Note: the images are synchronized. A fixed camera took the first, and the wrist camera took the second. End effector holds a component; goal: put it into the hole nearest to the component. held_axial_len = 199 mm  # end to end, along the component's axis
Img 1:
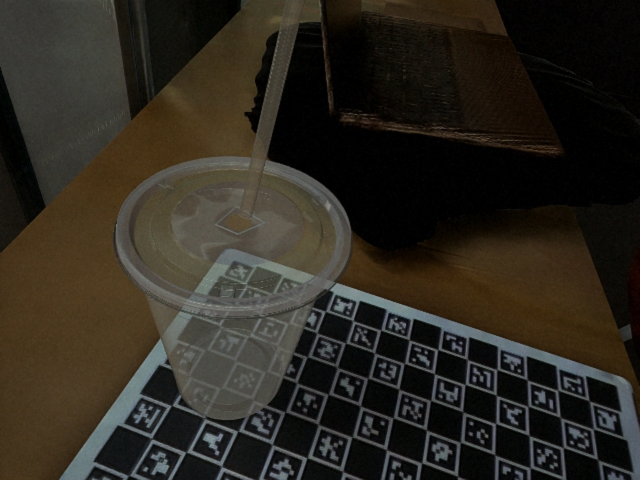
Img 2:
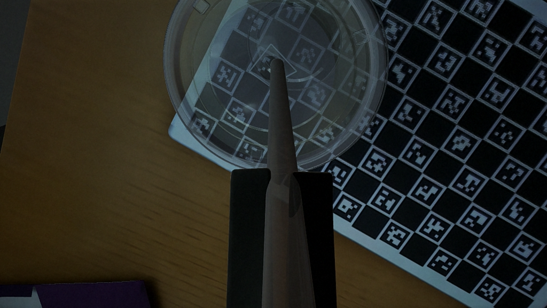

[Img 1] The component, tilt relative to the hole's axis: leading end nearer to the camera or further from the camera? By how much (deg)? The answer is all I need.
1° nearer
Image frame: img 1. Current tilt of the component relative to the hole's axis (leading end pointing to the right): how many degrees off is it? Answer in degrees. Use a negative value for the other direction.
-9
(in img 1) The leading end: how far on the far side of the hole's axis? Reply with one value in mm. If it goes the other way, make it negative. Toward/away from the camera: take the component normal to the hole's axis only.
0.9
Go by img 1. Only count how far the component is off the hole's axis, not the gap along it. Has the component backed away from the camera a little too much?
Yes
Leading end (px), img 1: (245,214)
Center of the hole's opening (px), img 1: (241,219)
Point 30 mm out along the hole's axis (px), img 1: (242,161)
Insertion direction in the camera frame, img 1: [-0.13, 0.73, 0.67]
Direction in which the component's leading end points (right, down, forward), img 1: [-0.28, 0.72, 0.63]
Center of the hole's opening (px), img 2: (273,65)
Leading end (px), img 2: (277,65)
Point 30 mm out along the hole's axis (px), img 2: (262,77)
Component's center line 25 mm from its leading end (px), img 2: (277,74)
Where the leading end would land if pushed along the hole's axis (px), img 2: (278,64)
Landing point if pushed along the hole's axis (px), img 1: (245,218)
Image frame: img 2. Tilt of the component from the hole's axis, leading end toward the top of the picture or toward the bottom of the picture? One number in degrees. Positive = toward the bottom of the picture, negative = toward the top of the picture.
0
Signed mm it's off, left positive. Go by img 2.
-1.9 mm
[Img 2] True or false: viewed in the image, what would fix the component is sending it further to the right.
False
